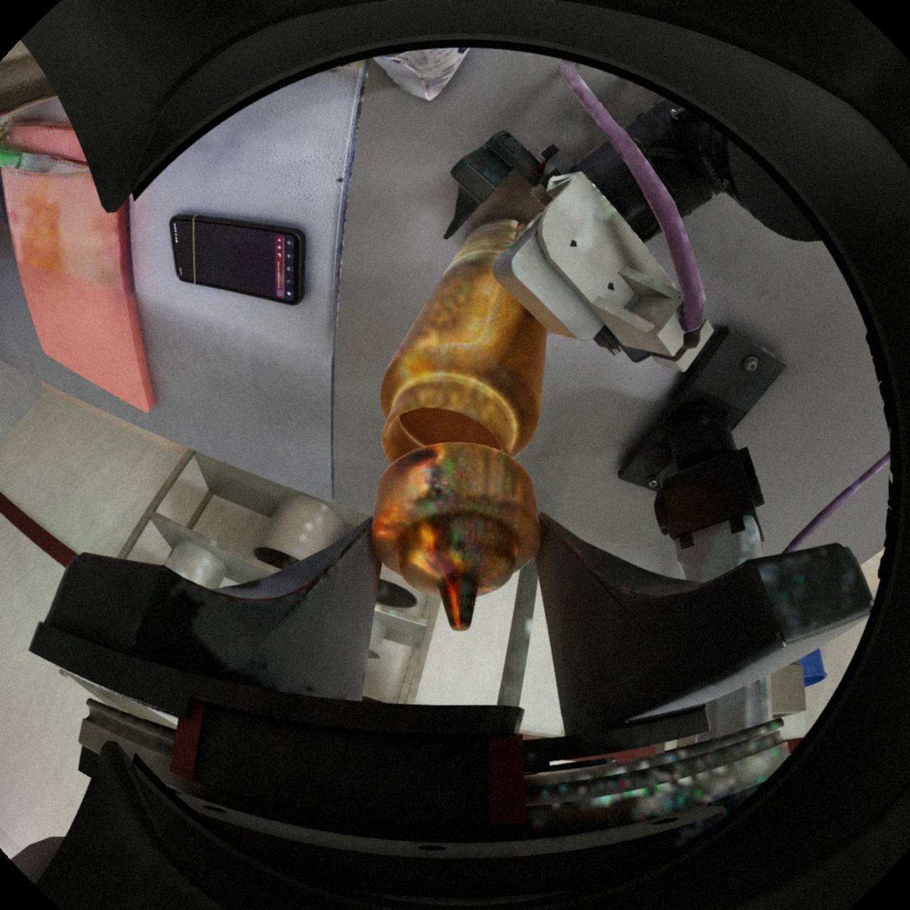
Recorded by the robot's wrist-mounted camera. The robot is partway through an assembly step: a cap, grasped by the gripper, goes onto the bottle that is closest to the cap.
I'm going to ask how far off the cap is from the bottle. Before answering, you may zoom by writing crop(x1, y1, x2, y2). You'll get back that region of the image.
crop(290, 340, 610, 660)
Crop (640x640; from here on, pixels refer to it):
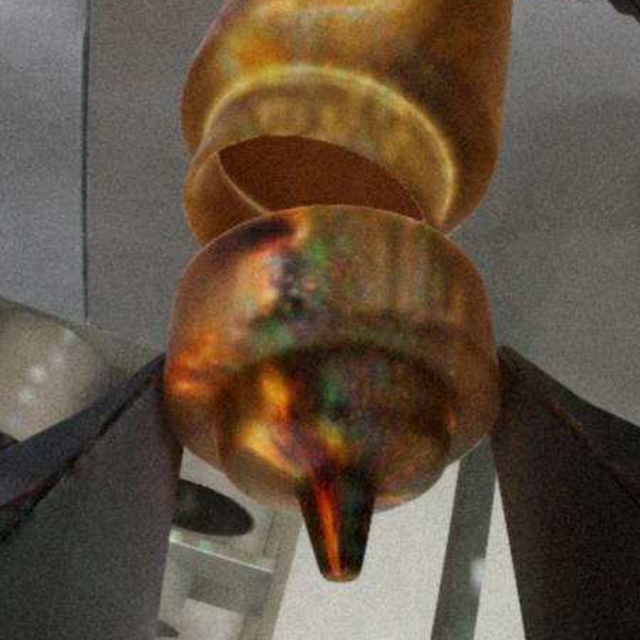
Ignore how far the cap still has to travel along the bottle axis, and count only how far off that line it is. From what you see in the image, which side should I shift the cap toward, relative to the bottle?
The left
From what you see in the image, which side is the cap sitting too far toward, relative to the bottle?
The right
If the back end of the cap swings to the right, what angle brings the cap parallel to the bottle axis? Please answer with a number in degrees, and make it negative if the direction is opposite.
-12
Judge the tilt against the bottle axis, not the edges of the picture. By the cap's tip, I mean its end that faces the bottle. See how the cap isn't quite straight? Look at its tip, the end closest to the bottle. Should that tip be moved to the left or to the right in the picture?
Right
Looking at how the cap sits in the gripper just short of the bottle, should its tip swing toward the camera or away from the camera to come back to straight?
Its tip should swing 6° toward the camera.
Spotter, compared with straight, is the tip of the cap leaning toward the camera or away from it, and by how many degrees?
Away from the camera, 6°
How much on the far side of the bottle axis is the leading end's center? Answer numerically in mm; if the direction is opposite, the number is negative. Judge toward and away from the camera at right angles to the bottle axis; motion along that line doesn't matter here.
0
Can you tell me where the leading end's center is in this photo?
(330, 320)
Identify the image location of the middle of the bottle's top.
(305, 232)
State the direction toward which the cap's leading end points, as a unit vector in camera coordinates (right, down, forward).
[-0.02, -0.69, 0.72]
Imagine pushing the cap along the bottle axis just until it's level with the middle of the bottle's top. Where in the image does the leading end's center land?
(350, 246)
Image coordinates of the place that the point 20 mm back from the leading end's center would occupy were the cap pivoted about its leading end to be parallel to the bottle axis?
(305, 414)
